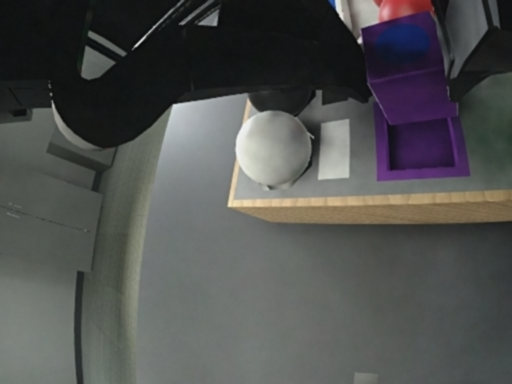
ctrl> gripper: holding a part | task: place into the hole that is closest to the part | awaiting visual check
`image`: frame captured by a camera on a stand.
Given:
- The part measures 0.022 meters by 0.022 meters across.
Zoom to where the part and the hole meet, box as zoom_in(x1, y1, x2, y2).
zoom_in(262, 0, 512, 250)
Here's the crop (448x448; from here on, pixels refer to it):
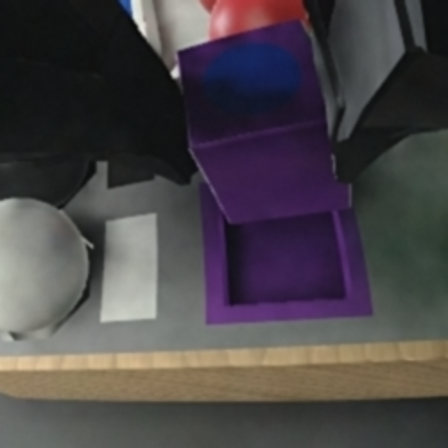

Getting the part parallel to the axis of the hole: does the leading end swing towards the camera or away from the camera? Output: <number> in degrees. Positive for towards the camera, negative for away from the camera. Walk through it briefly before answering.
Leading end at (280, 164)
20 mm back along its center line: (254, 85)
If it were straight, that would be at (264, 81)
The difference has a component of 2.3 px towards the camera
At about 4.66 px/mm, that's 2.3 / 4.66 = 0.5 mm
Its tail end leans asin(0.5 / 20) = 1° that way, so its leading end points away from the camera
So: 1

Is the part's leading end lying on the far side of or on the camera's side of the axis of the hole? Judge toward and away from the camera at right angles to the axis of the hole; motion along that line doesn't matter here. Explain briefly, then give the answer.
Leading end at (280, 164), hole at (281, 240)
Gap along the axis ≈ 11.7 mm
Pushed straight in, it lands at (285, 201)
Its miss has a component of 39.0 px away from the camera
Scale that way ≈ 4.46 px/mm
Offset = 39.0 / 4.46 = 8.7 mm
So: far side

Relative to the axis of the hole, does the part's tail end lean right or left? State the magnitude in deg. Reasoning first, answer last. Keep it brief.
Leading end at (280, 164)
20 mm back along its center line: (254, 85)
If it were straight, that would be at (264, 81)
The difference has a component of 11.1 px left
At about 6.57 px/mm, that's 11.1 / 6.57 = 1.7 mm
Its tail end leans asin(1.7 / 20) = 5° that way, so its leading end points right
So: left, 5°

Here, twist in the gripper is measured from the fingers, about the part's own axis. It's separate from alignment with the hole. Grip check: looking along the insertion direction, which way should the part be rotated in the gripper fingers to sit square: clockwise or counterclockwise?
Clockwise

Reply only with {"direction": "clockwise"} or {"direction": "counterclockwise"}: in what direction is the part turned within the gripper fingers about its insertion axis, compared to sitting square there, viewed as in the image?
{"direction": "counterclockwise"}

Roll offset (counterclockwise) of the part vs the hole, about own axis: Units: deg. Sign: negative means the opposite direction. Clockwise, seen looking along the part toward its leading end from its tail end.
0

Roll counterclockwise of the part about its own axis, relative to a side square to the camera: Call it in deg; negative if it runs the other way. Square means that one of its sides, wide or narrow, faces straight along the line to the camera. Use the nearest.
-4

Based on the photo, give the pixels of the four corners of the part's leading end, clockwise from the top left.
(217, 130), (323, 109), (351, 210), (229, 226)

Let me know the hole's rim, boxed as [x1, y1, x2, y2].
[215, 180, 352, 305]

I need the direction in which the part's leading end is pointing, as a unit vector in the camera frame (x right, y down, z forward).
[0.67, 0.26, 0.70]
